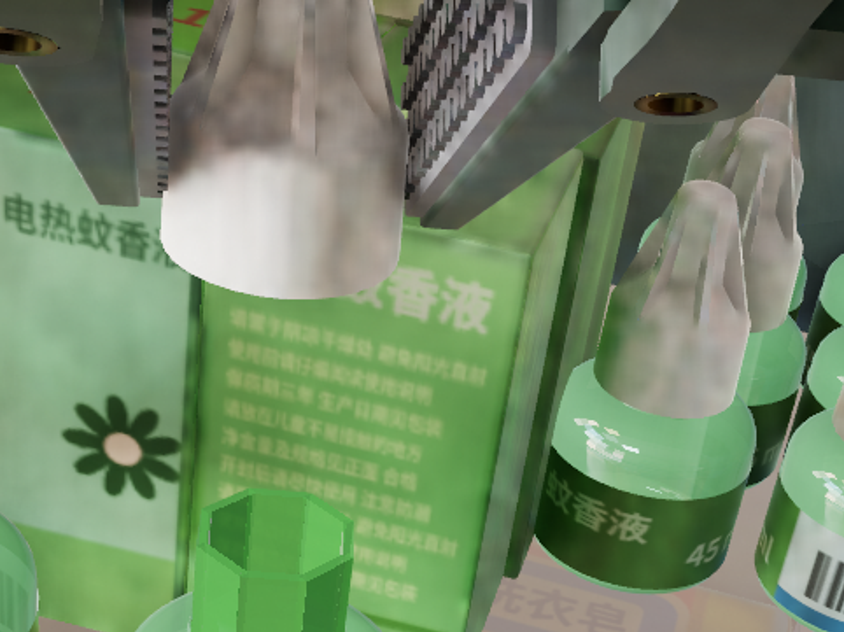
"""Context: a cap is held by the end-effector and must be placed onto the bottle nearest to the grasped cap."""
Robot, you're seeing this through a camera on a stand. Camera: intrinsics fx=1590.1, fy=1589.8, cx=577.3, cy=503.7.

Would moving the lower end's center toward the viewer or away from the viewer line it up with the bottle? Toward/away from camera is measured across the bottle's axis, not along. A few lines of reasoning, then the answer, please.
Lower end at [281, 245], bottle at [277, 532]
Gap along the axis ≈ 42.4 mm
Pushed straight on, it lands at [256, 542]
Its miss has a component of 10.6 px toward the viewer
Scale that way ≈ 4.47 px/mm
Offset = 10.6 / 4.47 = 2.4 mm
So: Away
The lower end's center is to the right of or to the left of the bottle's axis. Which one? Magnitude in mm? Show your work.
Lower end at [281, 245], bottle at [277, 532]
Gap along the axis ≈ 42.4 mm
Pushed straight on, it lands at [256, 542]
Its miss has a component of 19.5 px to the left
Scale that way ≈ 7.8 px/mm
Offset = 19.5 / 7.8 = 2.5 mm
So: 2.5 mm left
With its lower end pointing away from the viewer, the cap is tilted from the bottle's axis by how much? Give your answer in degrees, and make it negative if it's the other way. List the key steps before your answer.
Lower end at [281, 245]
20 mm back along its center line: [293, 78]
If it were straight, that would be at [295, 77]
The difference has a component of 1.1 px toward the viewer
At about 3.2 px/mm, that's 1.1 / 3.2 = 0.3 mm
Its tail end leans asin(0.3 / 20) = 1° that way, so its lower end points away from the viewer
So: 1
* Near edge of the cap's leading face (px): [276, 300]
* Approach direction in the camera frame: [-0.18, 0.82, 0.54]
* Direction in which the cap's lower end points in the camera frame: [-0.17, 0.81, 0.56]
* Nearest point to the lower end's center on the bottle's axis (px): [304, 238]
